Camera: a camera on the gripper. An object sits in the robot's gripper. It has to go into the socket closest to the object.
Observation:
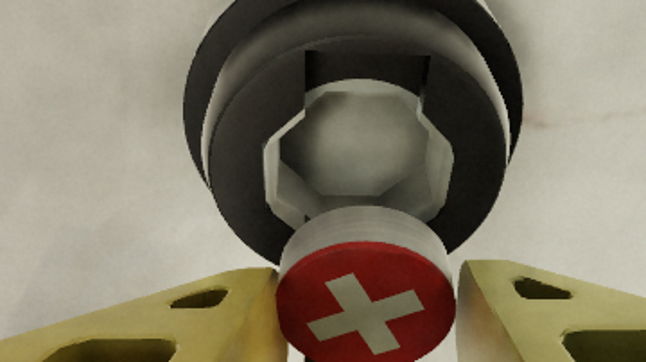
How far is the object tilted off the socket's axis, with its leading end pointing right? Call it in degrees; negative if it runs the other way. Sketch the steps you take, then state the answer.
Leading end at (364, 271)
10 mm back along its center line: (364, 329)
If it were straight, that would be at (369, 330)
The difference has a component of 4.5 px left
At about 8.5 px/mm, that's 4.5 / 8.5 = 0.5 mm
Its rear end leans asin(0.5 / 10) = 3° that way, so its leading end points right
Answer: 3
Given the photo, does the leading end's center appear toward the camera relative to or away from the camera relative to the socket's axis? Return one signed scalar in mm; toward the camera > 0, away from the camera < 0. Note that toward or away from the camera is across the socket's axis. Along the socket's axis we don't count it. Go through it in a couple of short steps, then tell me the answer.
Leading end at (364, 271), socket at (358, 169)
Gap along the axis ≈ 11.6 mm
Pushed straight in, it lands at (360, 215)
Its miss has a component of 46.5 px away from the camera
Scale that way ≈ 5.67 px/mm
Offset = 46.5 / 5.67 = 8.2 mm
Answer: -8.2
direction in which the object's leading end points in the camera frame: [0.02, -0.62, 0.78]
